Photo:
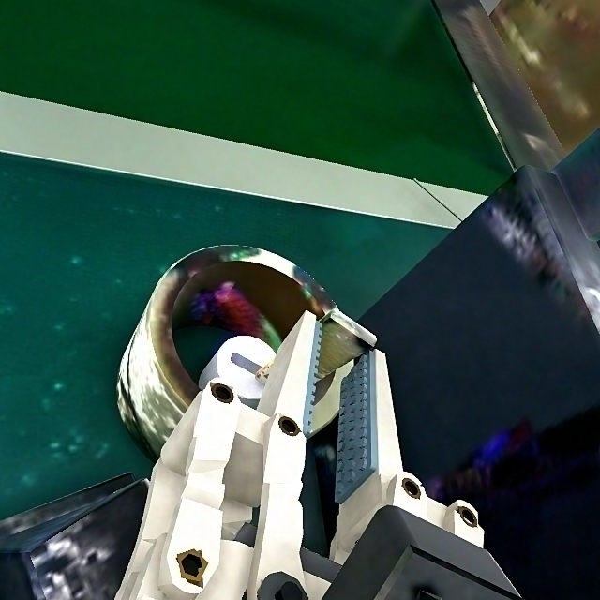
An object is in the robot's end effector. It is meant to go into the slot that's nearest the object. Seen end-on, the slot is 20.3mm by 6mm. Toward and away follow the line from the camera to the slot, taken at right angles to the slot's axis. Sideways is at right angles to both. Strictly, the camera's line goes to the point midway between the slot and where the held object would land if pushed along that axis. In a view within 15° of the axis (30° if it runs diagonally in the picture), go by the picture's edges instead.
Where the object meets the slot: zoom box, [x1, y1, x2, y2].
[170, 260, 380, 470]
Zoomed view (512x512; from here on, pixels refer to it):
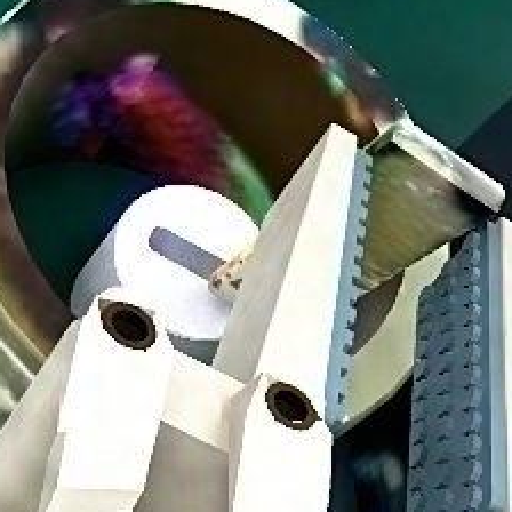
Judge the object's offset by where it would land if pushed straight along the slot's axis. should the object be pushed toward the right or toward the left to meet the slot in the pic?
toward the left
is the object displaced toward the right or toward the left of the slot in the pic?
toward the right
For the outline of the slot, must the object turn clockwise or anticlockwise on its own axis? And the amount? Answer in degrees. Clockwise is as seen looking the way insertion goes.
5° anticlockwise
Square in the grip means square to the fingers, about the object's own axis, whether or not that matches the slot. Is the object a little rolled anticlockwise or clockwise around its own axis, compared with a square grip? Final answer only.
clockwise
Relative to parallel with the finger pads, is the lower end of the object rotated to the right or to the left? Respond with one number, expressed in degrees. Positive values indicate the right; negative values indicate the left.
0
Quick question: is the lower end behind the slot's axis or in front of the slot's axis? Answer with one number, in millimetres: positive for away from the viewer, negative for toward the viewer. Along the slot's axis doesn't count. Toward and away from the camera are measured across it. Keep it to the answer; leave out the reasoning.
-1
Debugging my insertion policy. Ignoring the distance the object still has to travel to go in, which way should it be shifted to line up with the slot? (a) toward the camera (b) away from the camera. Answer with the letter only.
b
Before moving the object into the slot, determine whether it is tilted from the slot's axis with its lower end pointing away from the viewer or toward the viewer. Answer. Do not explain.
away
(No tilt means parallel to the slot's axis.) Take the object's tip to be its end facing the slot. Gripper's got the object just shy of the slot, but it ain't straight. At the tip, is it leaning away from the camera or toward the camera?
Away
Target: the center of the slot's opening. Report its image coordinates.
[196, 259]
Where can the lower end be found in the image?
[250, 307]
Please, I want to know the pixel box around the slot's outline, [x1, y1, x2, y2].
[147, 226, 243, 292]
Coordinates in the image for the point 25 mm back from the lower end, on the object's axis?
[300, 271]
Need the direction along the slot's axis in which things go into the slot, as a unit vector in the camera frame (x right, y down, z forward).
[-0.44, 0.51, 0.74]
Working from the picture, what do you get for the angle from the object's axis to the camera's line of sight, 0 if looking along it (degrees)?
25
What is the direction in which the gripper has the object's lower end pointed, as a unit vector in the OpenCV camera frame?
[-0.39, 0.38, 0.84]
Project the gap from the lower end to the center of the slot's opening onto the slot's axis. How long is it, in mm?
3 mm
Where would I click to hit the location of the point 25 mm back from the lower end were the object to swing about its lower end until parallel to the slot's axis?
[307, 251]
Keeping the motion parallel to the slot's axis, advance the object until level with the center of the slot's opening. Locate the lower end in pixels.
[244, 313]
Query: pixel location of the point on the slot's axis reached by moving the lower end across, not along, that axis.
[201, 253]
